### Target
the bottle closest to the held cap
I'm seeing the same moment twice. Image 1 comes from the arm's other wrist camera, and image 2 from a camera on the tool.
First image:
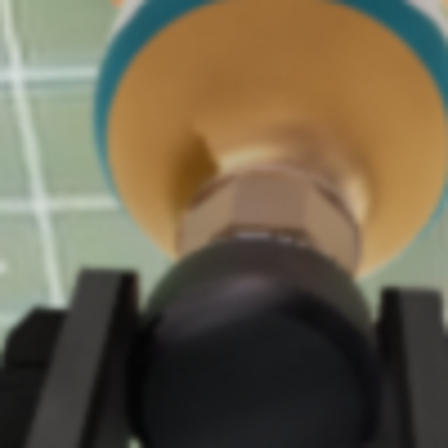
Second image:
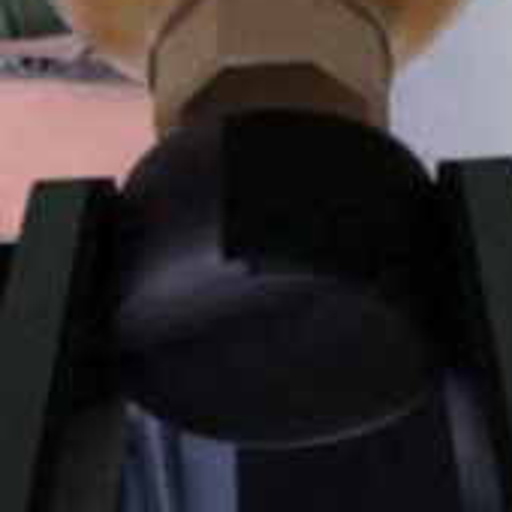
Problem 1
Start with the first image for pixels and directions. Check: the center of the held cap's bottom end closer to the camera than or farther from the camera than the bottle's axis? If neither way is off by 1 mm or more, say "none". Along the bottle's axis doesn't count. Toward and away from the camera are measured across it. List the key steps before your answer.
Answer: The first image: leading end at [258, 337], bottle at [264, 299]
The second image: leading end at [277, 199], bottle at [272, 146]
Let g be the gap along the axis, d the offset away from the first image's camera, and s the offset to the right in the first image
s ≈ -0.2 mm
In the first image it looks 4.9 mm out along the axis: 0.59 g + 0.81 d = 4.9
In the second image it looks 4.9 mm out along the axis: 0.65 g - 0.76 d = 4.9
Solving: g = 7.9 mm, d = 0.3 mm
Final answer: none
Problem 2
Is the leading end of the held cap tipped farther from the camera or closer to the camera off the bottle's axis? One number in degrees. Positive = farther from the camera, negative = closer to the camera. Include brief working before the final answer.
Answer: If it were straight, the held cap would be seen about 38° from end-on
It's seen about 28° from end-on
Its rear end leans 38 - 28 = 10° closer to the camera, so its leading end points farther from the camera
Final answer: 10
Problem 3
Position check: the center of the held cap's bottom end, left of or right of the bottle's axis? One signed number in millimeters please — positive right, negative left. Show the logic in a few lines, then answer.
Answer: Leading end at [258, 337], bottle at [264, 299]
Gap along the axis ≈ 7.9 mm
Pushed straight on, it lands at [262, 301]
Its miss has a component of 1.9 px left
Scale that way ≈ 7.62 px/mm
Offset = 1.9 / 7.62 = 0.2 mm
Final answer: -0.2
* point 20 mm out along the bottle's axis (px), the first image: [253, 399]
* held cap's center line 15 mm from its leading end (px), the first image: [252, 398]
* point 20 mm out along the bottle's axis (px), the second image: [278, 299]
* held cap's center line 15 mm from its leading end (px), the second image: [281, 342]
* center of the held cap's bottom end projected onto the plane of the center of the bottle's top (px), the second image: [275, 144]
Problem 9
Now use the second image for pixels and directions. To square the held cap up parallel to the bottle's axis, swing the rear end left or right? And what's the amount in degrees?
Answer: 0°
